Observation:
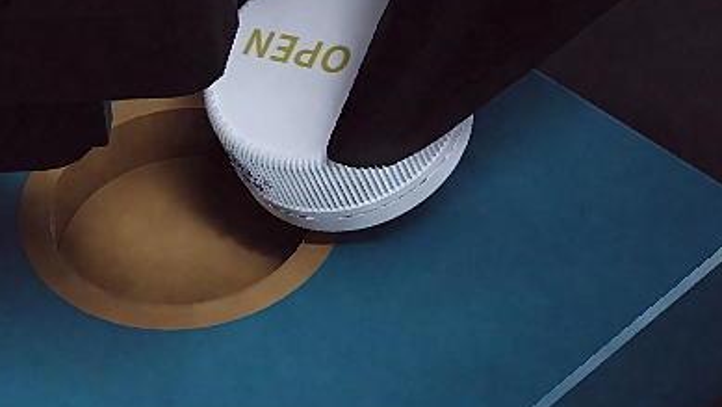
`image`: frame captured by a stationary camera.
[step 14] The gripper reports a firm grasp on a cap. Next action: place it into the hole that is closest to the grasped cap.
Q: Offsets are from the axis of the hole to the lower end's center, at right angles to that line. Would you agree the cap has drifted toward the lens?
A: No
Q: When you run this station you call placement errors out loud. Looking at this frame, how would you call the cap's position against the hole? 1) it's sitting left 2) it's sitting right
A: 2
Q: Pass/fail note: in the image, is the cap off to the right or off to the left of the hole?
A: Off to the right
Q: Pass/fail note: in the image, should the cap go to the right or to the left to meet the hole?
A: To the left
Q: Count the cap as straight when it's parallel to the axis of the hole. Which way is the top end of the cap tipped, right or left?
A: It's tipped left.
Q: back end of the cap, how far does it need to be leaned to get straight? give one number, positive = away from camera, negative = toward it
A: +8°
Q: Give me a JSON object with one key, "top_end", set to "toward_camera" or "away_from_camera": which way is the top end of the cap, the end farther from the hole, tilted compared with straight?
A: {"top_end": "toward_camera"}
